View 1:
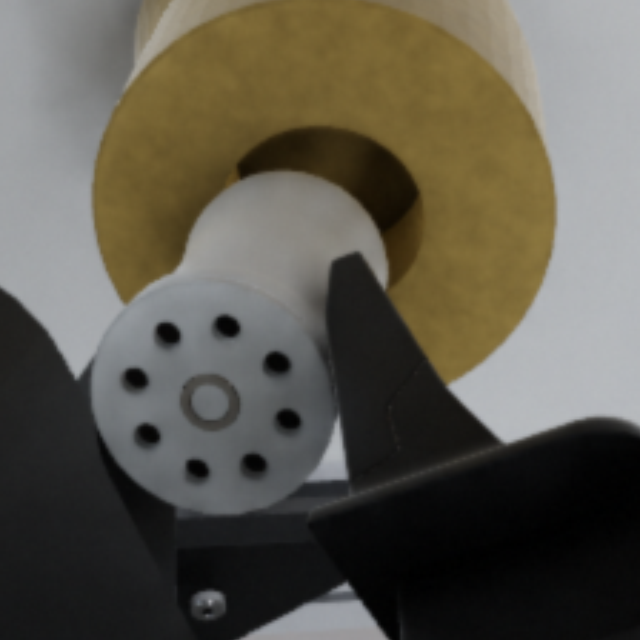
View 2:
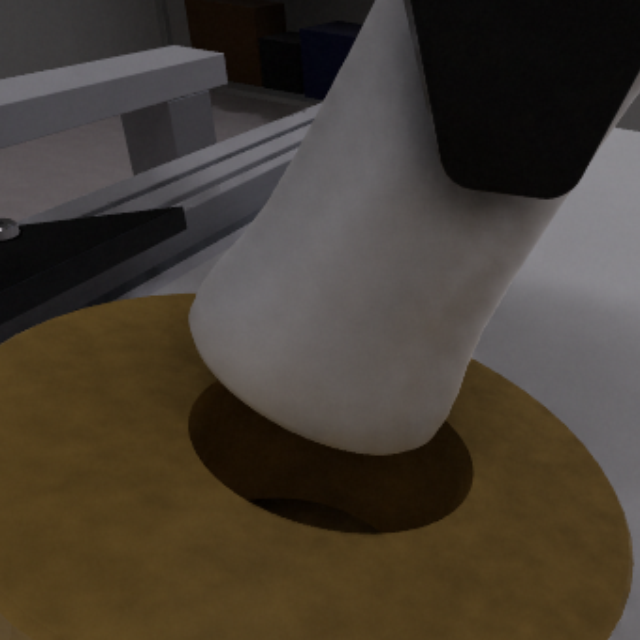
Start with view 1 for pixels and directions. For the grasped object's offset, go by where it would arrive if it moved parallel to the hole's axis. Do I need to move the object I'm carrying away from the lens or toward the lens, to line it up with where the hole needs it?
I need to move it toward the lens.
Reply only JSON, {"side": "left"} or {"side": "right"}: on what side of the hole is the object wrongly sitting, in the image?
{"side": "left"}
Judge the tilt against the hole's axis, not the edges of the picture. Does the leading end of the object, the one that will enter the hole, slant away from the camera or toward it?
away
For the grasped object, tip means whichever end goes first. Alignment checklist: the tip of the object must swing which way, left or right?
left
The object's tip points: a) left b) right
b
